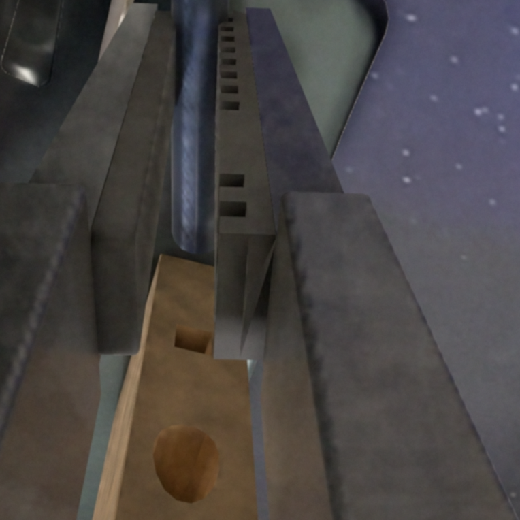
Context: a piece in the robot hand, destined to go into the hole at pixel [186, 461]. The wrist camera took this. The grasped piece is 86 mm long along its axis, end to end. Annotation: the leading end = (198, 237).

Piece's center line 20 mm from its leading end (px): (200, 117)
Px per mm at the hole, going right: 7.0
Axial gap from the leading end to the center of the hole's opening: 25.2 mm
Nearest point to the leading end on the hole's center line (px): (236, 316)
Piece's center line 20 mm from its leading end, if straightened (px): (233, 120)
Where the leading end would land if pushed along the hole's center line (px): (159, 364)
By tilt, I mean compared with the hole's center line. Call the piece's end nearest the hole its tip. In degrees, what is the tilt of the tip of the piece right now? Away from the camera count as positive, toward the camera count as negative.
+4°
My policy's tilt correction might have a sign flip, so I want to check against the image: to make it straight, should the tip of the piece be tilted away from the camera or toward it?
The tip should be tilted toward the camera.
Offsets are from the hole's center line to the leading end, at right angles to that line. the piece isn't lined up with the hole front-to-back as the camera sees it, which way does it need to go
forward, toward the camera
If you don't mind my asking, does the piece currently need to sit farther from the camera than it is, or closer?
closer
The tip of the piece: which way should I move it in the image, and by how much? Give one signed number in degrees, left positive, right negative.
14°
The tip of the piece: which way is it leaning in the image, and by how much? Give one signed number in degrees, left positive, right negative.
-14°
